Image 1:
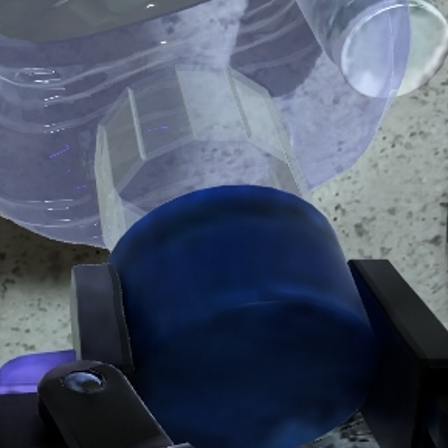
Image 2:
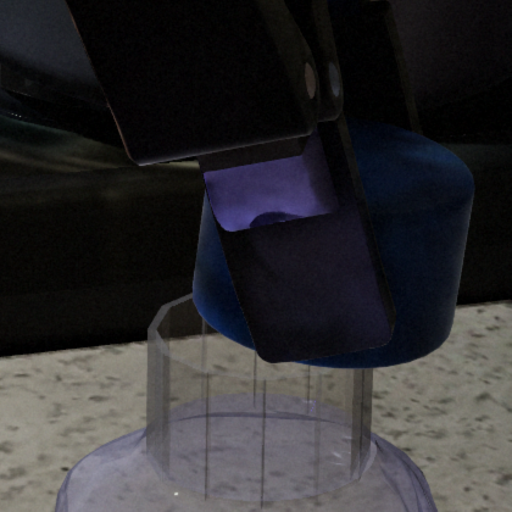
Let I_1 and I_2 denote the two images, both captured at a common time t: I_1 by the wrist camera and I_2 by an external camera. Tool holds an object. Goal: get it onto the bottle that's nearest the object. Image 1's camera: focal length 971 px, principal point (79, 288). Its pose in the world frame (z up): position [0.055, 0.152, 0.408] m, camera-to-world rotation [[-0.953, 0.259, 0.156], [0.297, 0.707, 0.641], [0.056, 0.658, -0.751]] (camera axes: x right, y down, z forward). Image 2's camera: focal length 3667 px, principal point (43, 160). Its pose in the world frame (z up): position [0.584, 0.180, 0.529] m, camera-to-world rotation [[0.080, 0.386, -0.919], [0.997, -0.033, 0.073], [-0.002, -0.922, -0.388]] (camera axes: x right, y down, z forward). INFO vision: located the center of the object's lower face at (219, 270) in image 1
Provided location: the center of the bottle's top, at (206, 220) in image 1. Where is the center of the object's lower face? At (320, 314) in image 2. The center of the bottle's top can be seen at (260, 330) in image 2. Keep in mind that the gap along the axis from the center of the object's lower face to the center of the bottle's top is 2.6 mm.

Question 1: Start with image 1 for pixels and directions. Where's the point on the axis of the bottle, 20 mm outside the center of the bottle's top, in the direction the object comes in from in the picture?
(225, 297)
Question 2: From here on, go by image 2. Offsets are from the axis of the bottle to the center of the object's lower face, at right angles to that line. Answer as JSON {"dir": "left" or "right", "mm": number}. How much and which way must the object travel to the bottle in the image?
{"dir": "left", "mm": 9.5}
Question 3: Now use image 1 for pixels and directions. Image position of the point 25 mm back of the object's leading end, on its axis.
(246, 383)
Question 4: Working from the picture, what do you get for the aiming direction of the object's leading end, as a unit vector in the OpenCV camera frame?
[-0.08, -0.73, 0.68]
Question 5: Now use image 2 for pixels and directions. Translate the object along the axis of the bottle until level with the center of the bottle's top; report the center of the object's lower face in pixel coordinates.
(320, 328)
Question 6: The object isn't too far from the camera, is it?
Yes, it is.
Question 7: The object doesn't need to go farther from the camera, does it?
No, it doesn't.
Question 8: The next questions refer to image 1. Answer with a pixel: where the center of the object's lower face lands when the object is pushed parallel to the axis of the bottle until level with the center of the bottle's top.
(216, 261)
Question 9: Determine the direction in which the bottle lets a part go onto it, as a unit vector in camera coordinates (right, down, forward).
[-0.06, -0.66, 0.75]
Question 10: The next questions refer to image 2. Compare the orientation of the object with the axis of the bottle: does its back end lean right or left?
Right
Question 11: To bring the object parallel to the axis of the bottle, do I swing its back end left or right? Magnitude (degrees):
Left, 6.0 degrees
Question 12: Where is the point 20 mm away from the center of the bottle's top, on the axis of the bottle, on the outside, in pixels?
(263, 216)
